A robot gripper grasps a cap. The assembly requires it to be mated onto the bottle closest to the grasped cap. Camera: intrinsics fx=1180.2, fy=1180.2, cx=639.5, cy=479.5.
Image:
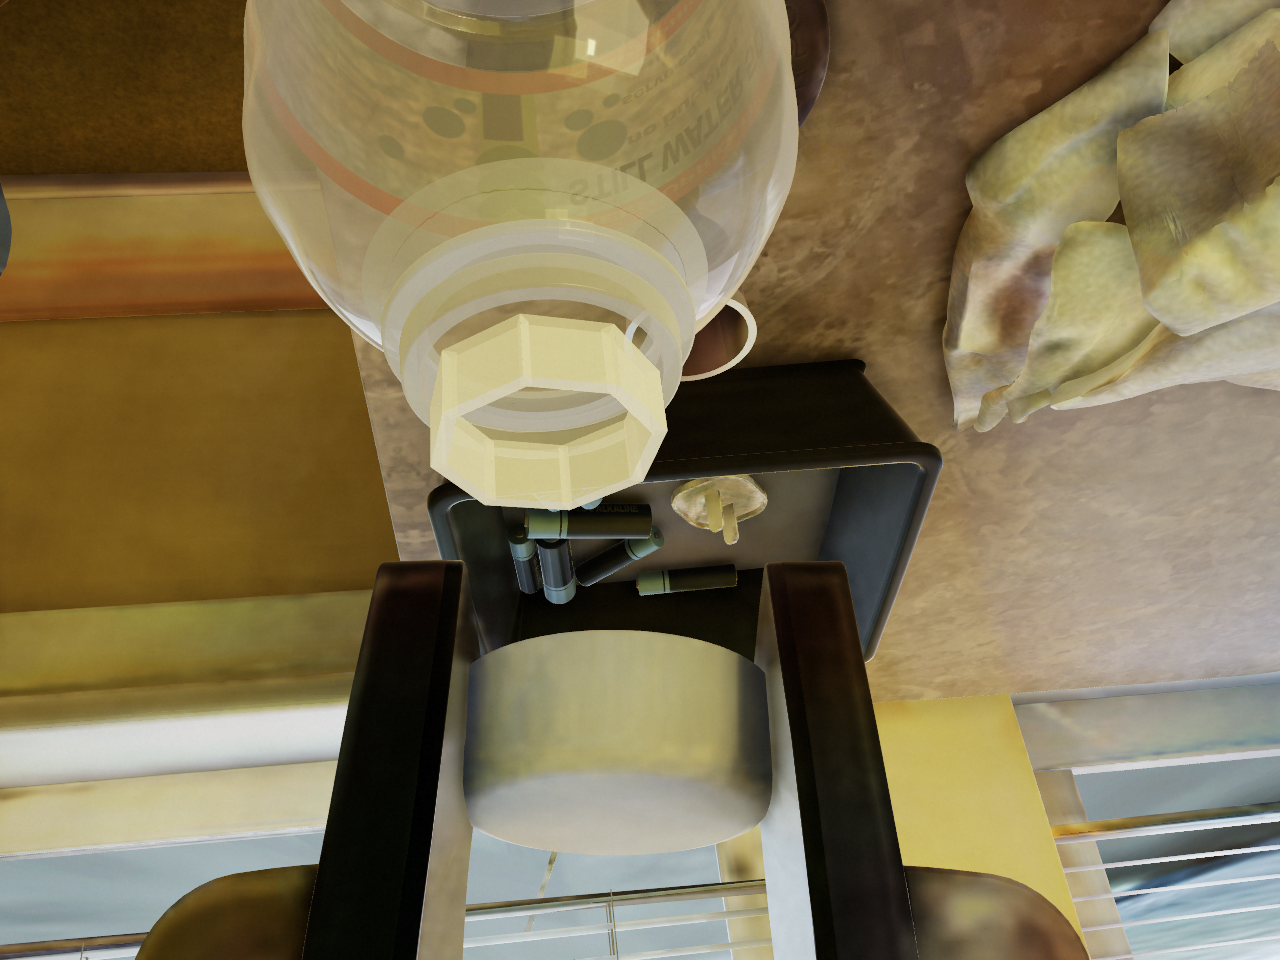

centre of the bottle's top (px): (548,449)
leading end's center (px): (614,695)
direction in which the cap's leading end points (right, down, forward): [0.00, -0.84, 0.54]
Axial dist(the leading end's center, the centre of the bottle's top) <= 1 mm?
no
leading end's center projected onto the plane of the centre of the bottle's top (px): (594,476)
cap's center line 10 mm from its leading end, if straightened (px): (624,805)
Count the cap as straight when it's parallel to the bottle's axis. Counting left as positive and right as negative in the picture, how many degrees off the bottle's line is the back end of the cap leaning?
5.4°
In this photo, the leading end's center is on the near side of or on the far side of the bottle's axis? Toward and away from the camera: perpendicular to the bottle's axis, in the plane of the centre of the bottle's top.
far side
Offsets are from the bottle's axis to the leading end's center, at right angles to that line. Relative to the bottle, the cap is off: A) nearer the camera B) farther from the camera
B
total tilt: 5.4 deg
